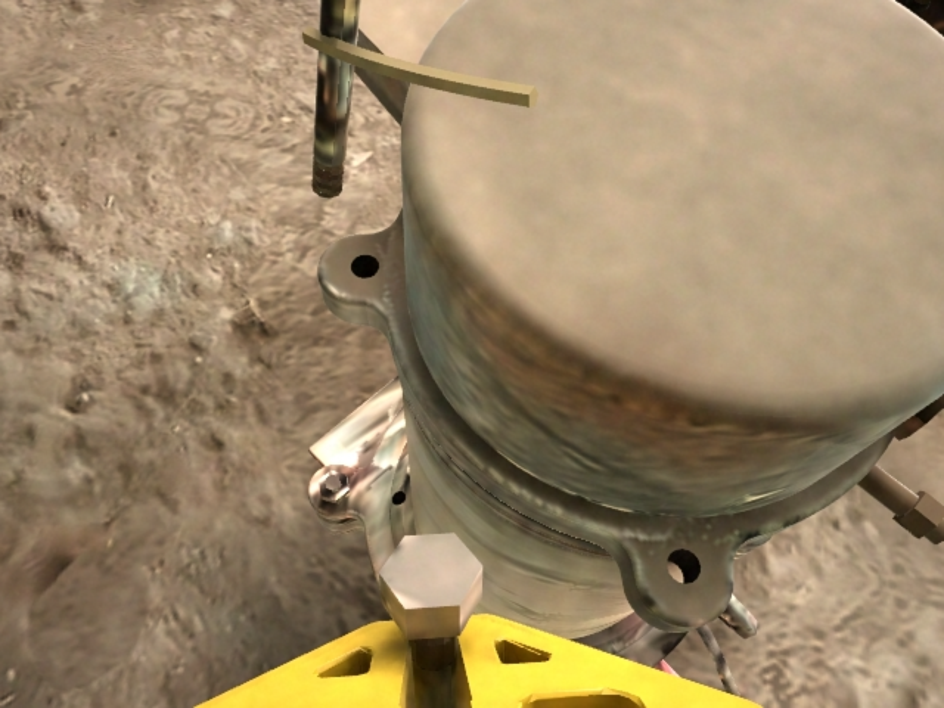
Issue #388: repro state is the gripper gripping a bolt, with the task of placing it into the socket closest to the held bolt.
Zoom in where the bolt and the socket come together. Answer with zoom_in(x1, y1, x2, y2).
zoom_in(100, 30, 480, 410)
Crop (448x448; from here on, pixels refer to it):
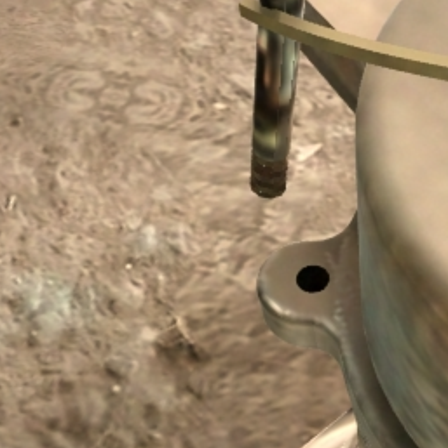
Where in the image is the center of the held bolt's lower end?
[267, 188]
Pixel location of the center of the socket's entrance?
[312, 278]
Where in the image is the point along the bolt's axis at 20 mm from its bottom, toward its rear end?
[276, 74]
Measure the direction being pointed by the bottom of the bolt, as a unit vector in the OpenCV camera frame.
[-0.21, 0.56, 0.80]
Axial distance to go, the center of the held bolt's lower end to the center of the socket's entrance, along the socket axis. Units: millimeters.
27.0 mm
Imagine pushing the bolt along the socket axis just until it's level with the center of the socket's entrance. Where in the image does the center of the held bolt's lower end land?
[288, 289]
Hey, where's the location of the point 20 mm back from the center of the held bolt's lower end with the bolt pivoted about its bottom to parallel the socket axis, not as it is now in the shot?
[246, 85]
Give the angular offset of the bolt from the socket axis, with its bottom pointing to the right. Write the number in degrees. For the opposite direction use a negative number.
-11
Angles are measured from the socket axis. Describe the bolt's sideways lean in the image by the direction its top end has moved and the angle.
Right, 11°
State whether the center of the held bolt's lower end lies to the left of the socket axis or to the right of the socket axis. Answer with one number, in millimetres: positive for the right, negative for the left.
-4.5
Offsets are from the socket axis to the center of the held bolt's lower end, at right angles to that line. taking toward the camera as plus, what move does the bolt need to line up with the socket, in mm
-1.4 mm
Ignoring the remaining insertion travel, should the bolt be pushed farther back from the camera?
Yes.
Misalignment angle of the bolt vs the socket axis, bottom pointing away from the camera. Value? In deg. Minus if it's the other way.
-5
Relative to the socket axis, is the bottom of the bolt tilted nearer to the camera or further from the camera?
nearer
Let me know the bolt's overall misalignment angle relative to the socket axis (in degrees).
12°
